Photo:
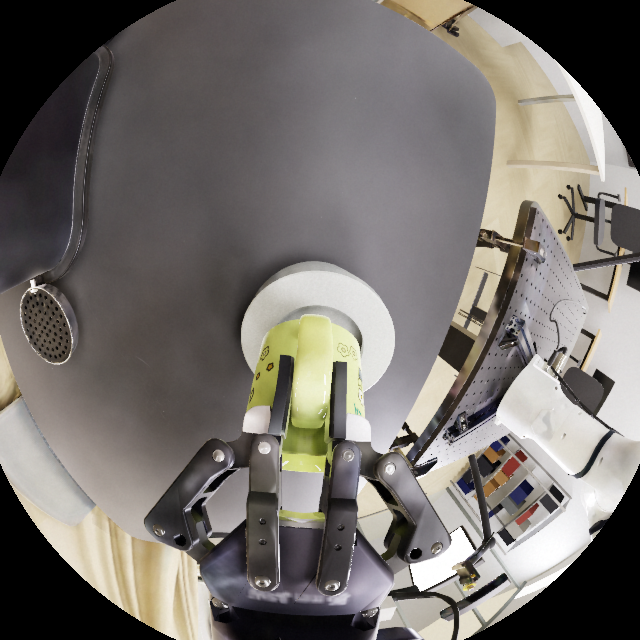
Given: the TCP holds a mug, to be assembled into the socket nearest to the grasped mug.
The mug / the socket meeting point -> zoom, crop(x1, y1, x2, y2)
crop(130, 220, 390, 480)
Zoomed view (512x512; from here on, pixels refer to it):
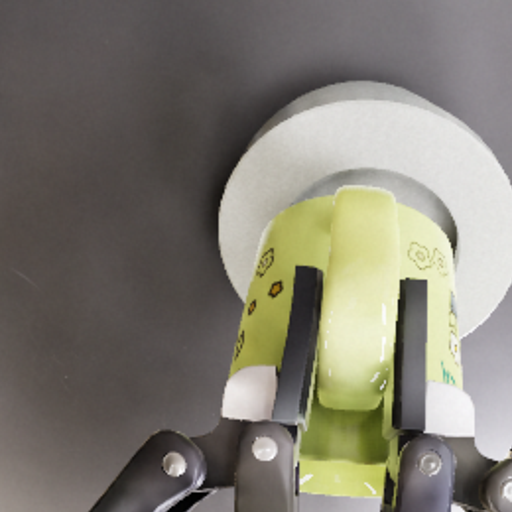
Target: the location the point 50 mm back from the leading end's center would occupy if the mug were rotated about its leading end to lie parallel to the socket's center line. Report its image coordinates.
(346, 334)
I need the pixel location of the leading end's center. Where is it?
(355, 258)
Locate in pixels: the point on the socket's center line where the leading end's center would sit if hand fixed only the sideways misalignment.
(366, 274)
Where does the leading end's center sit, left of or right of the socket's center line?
Left
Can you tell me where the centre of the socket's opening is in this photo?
(368, 253)
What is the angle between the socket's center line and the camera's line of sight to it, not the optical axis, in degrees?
32°
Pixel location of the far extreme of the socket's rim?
(361, 323)
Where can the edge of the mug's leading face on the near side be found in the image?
(361, 192)
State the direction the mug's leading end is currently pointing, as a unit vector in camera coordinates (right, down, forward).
[0.04, -0.74, 0.68]
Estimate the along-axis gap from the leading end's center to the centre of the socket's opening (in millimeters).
18 mm
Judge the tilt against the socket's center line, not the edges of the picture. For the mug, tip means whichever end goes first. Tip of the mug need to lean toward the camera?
No
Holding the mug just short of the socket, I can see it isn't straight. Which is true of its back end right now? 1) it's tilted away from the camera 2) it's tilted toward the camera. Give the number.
1
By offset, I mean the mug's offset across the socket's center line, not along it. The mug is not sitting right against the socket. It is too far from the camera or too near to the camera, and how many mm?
Too near to the camera, by 8 mm.
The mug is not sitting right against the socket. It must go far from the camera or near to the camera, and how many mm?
Far from the camera, by 8 mm.
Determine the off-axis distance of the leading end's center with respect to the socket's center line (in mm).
10 mm
